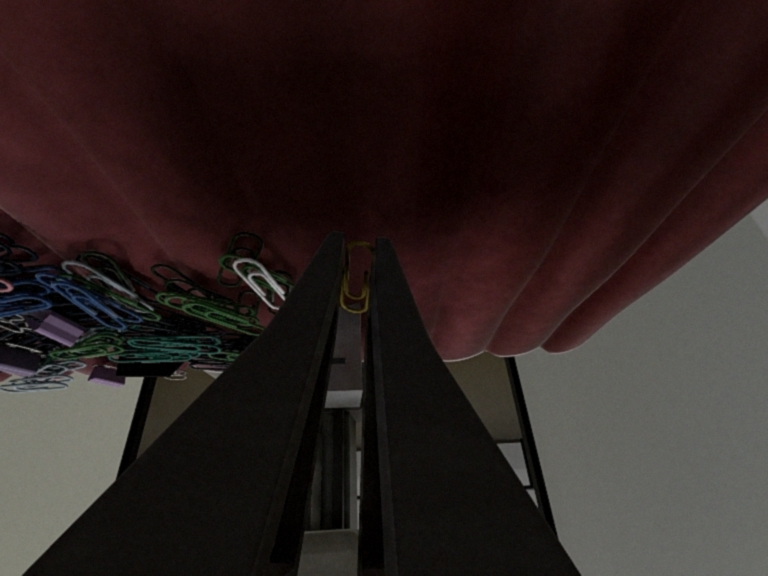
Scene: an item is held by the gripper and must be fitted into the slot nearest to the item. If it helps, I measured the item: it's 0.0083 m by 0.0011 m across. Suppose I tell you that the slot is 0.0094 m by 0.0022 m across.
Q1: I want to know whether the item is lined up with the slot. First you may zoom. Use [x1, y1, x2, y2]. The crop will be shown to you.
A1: [290, 230, 450, 390]
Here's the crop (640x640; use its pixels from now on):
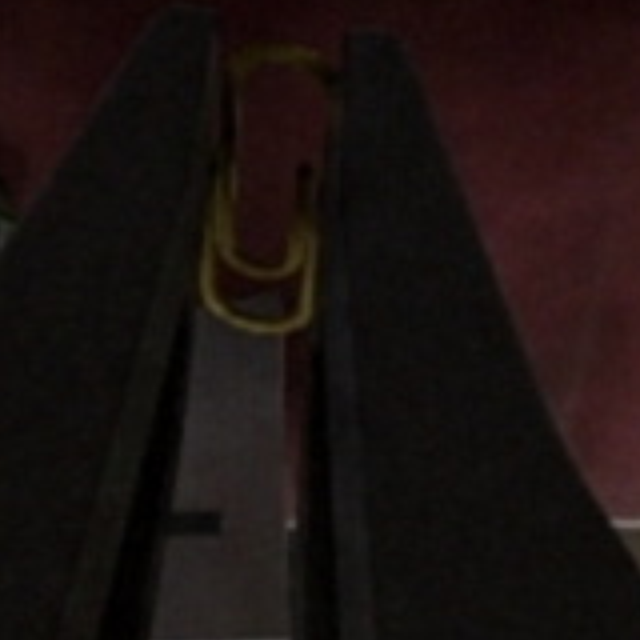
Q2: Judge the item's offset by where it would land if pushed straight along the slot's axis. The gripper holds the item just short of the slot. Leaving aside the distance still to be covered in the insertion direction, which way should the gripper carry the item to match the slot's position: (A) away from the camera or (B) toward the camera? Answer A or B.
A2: B
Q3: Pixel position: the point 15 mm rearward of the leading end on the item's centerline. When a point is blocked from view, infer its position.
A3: [264, 201]
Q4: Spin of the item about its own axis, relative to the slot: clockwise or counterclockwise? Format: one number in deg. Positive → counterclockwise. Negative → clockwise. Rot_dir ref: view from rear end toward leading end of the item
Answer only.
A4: -16
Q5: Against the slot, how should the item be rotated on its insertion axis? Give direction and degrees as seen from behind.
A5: Anticlockwise 16°
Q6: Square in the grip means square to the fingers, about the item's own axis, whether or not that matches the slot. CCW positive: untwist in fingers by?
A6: +10°
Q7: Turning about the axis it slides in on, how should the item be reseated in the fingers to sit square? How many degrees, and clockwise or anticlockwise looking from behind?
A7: 10 degrees anticlockwise
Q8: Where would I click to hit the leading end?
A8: [252, 326]
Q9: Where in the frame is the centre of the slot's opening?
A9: [171, 523]
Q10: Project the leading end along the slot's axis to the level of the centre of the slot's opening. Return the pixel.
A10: [242, 479]
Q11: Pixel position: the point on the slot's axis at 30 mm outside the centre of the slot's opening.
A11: [164, 371]
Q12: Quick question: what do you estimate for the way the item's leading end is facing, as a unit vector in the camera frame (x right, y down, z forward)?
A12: [-0.12, 0.57, 0.81]
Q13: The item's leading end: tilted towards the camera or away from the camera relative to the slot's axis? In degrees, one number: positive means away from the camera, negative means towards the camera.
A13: -4
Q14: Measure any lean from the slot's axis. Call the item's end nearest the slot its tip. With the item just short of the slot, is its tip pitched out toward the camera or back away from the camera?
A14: Out toward the camera
